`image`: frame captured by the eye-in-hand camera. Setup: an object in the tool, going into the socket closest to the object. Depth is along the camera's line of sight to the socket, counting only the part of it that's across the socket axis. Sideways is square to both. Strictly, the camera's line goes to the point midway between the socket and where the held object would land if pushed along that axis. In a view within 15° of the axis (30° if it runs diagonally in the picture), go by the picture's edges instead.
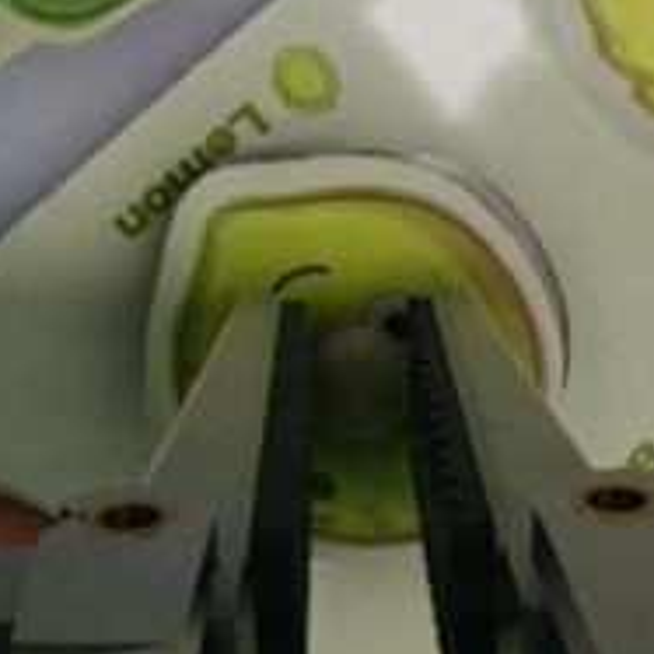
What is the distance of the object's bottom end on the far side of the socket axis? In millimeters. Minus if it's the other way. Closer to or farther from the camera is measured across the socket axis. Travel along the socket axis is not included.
-4.3
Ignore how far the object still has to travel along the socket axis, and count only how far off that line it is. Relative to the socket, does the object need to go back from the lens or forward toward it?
Back from the lens, 4.3 mm.
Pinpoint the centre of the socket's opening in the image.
(382, 351)
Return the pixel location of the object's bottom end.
(355, 361)
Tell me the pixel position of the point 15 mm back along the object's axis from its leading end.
(358, 400)
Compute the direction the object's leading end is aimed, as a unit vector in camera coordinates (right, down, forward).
[-0.08, -0.11, 0.99]
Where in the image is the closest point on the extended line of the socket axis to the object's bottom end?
(398, 376)
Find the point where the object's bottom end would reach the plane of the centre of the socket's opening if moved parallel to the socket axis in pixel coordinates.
(342, 337)
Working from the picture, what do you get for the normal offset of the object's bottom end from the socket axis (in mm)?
5.6 mm
